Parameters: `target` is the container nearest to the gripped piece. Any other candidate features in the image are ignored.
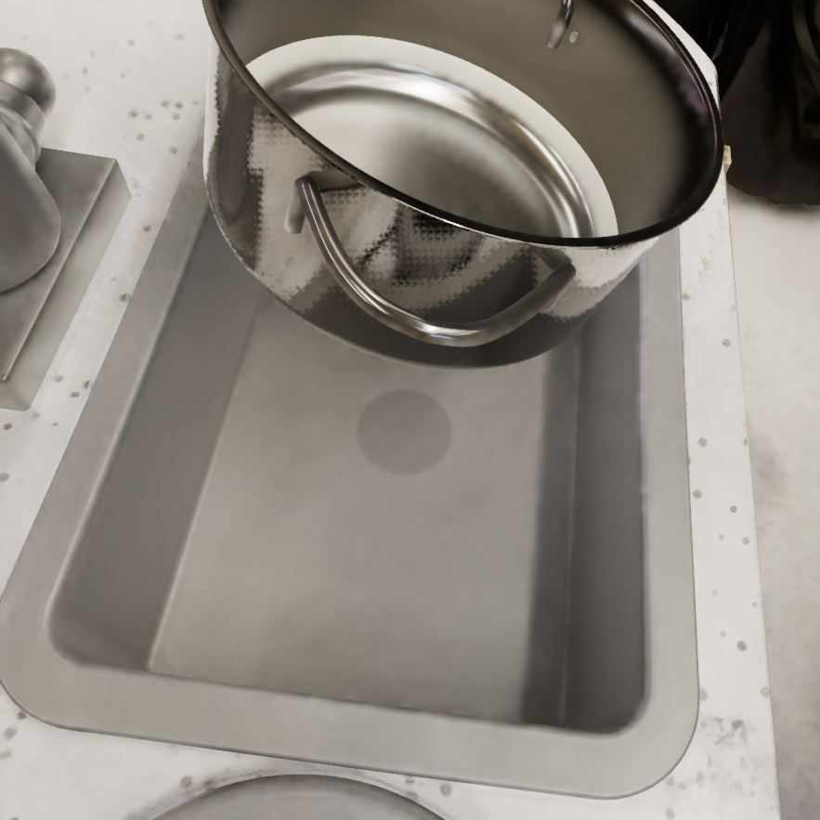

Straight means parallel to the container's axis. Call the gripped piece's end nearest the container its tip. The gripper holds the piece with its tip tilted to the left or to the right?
The tip is tilted to the left.
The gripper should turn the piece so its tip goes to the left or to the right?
So the tip goes to the right.
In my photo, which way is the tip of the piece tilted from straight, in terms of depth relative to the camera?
Toward the camera
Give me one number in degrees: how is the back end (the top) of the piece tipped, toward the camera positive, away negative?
-3°
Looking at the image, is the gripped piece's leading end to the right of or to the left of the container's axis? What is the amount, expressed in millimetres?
left, 1.9 mm
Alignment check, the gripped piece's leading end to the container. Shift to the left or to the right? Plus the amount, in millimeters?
right, 1.9 mm
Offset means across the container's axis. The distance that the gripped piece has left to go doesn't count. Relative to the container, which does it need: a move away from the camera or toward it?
toward
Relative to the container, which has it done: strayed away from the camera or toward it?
away
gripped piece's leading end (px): (412, 213)
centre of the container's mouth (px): (409, 339)
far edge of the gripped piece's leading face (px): (418, 100)
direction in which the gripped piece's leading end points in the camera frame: [-0.34, 0.56, 0.75]
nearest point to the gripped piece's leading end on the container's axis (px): (416, 245)
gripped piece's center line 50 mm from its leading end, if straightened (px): (421, 72)
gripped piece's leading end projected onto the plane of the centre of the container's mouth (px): (405, 309)
